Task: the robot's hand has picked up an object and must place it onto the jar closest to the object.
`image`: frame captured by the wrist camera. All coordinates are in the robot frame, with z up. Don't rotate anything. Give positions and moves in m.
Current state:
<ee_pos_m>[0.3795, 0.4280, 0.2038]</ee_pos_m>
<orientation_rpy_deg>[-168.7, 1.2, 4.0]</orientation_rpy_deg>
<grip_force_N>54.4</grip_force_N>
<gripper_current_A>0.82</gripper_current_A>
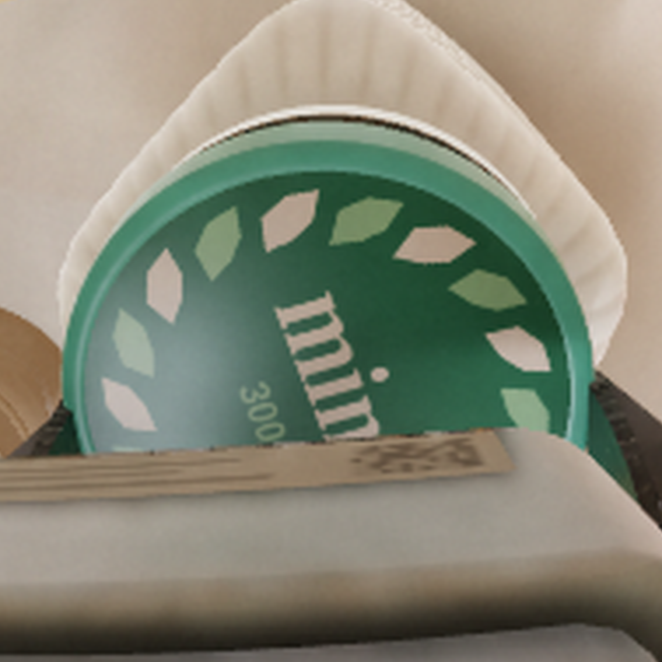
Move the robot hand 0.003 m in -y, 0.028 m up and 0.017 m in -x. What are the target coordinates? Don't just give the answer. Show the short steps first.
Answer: Now at [0.3795, 0.4280, 0.2038]
Move by [-0.0170, -0.0030, 0.0280]
x: 0.3795 - 0.0170 = 0.3625
y: 0.4280 - 0.0030 = 0.4250
z: 0.2038 + 0.0280 = 0.2318
Answer: [0.3625, 0.4250, 0.2318]
